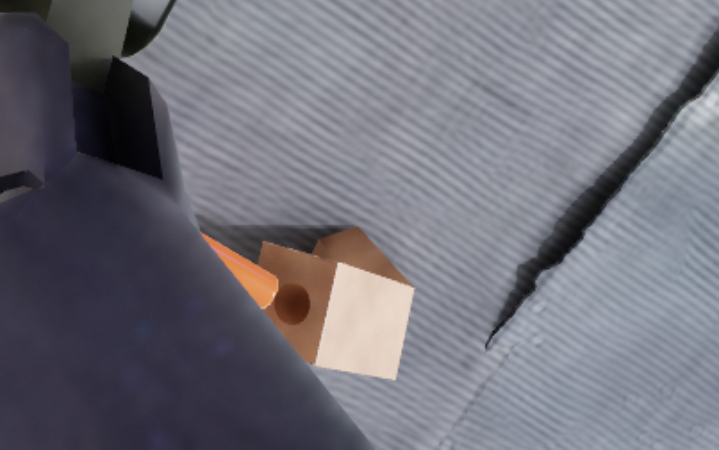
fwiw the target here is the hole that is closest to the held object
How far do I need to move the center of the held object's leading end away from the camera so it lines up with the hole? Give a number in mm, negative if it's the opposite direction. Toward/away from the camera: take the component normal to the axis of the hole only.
-1.6
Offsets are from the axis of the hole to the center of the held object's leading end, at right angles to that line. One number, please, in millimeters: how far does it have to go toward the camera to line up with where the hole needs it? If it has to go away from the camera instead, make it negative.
+1.6 mm
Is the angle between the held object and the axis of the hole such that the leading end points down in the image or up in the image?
Down
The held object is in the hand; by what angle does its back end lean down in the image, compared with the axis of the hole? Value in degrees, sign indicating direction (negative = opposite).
-14
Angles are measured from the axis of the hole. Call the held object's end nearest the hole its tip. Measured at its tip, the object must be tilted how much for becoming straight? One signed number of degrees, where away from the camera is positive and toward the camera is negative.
+27°
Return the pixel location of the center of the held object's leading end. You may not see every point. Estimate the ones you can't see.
(267, 292)
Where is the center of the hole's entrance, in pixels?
(292, 303)
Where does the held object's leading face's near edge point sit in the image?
(277, 292)
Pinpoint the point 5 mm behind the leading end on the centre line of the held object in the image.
(249, 282)
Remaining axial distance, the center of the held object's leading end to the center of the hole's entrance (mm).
8.2 mm
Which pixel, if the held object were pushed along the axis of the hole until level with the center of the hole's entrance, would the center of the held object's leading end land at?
(287, 297)
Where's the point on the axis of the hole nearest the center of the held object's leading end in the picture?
(272, 298)
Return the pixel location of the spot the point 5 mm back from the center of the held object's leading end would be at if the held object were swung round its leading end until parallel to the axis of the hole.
(255, 289)
